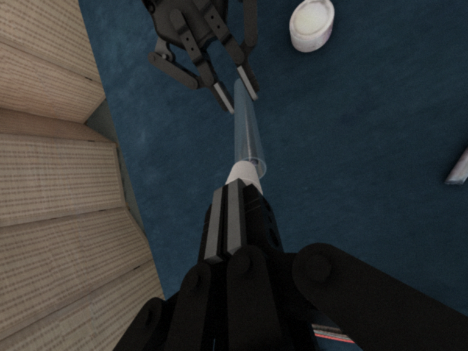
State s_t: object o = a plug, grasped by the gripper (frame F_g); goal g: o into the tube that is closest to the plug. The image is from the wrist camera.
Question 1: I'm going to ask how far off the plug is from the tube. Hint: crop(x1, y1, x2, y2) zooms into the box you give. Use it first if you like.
crop(190, 120, 290, 220)
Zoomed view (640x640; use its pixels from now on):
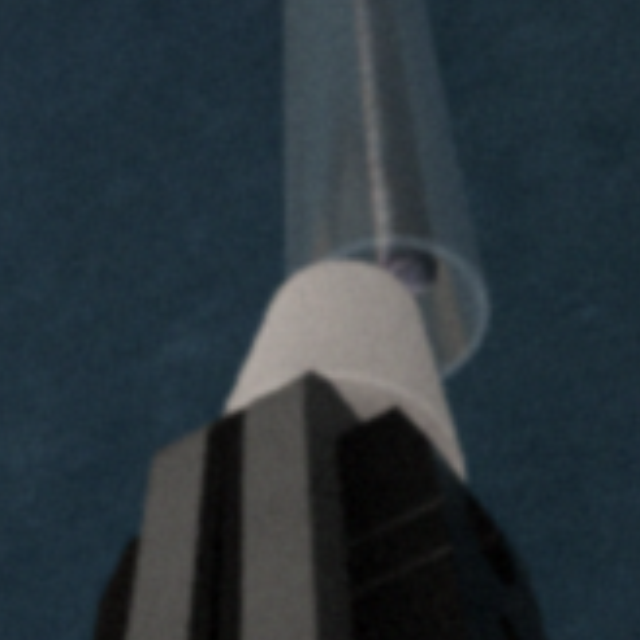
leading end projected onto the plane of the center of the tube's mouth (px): (342, 299)
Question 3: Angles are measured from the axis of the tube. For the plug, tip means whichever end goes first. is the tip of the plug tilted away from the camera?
yes
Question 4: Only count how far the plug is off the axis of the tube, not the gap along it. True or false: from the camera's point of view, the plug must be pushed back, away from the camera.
True
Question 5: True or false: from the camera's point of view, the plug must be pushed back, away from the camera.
True
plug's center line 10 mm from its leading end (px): (340, 379)
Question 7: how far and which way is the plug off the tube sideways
4.4 mm left
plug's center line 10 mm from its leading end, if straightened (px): (349, 393)
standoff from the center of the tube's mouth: 0.0041 m
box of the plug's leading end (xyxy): [267, 256, 422, 389]
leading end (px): (344, 325)
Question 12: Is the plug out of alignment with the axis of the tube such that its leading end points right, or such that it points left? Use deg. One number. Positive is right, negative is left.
+3
